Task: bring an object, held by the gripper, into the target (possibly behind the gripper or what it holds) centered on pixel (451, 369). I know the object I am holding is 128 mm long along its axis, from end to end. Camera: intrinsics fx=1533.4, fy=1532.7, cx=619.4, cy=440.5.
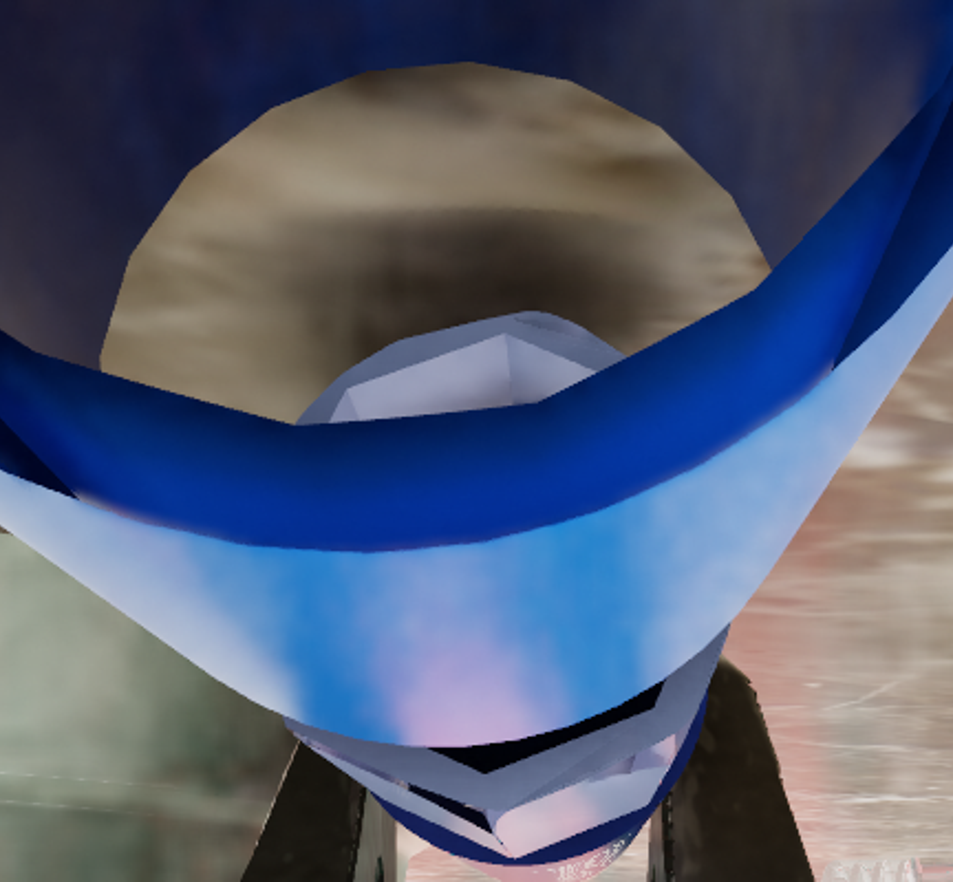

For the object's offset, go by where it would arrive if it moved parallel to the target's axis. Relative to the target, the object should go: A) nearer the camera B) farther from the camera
B
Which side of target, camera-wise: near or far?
Near.
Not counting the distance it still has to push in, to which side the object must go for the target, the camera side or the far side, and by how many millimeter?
To the far side, 2 mm.
